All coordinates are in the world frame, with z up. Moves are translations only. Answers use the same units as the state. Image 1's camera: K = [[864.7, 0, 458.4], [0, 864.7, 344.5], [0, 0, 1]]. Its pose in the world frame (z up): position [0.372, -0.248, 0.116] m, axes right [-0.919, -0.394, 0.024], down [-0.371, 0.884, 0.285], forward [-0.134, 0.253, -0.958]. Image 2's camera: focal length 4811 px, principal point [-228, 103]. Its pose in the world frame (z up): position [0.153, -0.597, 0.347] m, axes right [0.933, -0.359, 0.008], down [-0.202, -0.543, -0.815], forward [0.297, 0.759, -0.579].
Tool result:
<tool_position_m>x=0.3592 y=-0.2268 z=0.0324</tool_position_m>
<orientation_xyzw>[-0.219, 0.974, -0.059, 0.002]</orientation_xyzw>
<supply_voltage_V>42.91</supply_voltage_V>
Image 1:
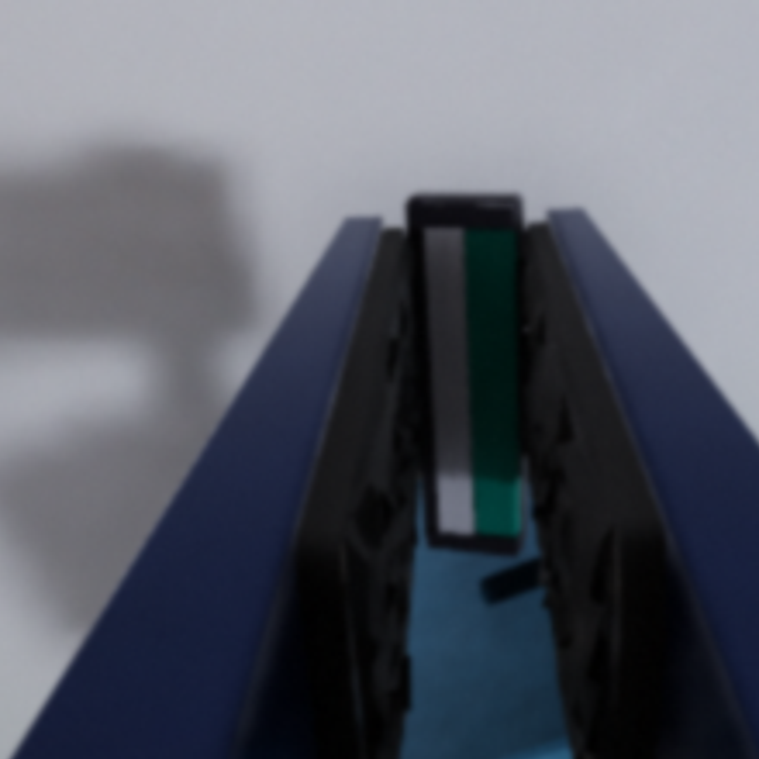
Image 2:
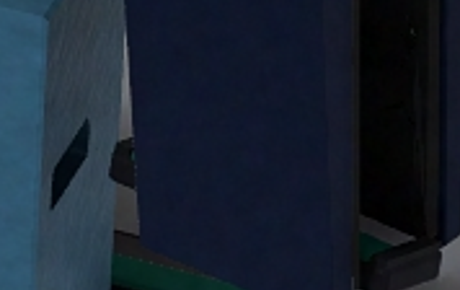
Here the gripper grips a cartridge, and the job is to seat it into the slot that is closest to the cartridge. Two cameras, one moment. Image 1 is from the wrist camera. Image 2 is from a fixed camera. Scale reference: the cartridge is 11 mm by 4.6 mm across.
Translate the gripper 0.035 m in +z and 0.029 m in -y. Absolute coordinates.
x=0.3592 y=-0.2558 z=0.0674

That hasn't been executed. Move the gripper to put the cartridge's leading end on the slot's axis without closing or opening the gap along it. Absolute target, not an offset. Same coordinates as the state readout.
x=0.3563 y=-0.2298 z=0.0317
